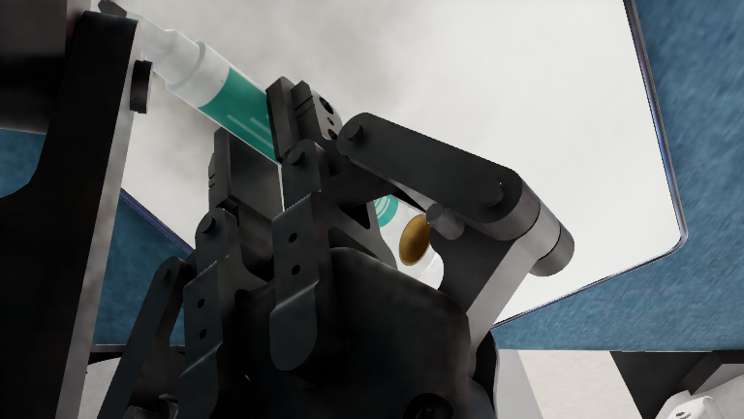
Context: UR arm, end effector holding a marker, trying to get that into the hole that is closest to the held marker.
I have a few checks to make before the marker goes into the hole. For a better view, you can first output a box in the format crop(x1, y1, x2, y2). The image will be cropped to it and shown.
crop(320, 150, 440, 270)
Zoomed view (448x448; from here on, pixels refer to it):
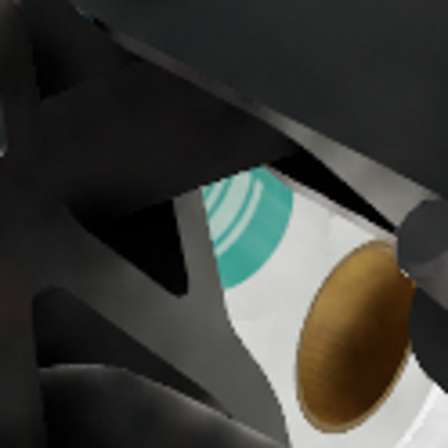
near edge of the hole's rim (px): (404, 355)

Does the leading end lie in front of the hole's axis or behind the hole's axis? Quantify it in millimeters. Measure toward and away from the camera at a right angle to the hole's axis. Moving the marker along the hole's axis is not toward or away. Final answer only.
5.2 mm behind

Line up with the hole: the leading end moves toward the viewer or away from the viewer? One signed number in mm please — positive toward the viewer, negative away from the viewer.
5.2
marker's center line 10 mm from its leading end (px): (212, 208)
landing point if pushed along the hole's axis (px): (348, 281)
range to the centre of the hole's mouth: 25.5 cm
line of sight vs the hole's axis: 57 degrees

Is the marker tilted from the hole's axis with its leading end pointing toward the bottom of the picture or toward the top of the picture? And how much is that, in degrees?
10 degrees down

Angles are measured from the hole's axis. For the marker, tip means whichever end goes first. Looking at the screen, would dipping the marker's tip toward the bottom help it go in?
No

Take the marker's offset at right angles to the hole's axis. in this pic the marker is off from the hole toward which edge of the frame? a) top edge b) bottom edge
a

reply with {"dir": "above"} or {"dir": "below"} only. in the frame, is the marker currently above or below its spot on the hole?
{"dir": "above"}
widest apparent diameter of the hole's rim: 187 px
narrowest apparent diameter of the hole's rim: 102 px
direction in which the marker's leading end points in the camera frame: [0.58, 0.42, 0.70]
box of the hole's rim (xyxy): [299, 247, 415, 425]
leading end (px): (266, 248)

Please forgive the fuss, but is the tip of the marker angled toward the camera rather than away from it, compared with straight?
No

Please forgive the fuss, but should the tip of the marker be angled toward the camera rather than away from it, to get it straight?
Yes
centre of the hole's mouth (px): (355, 335)
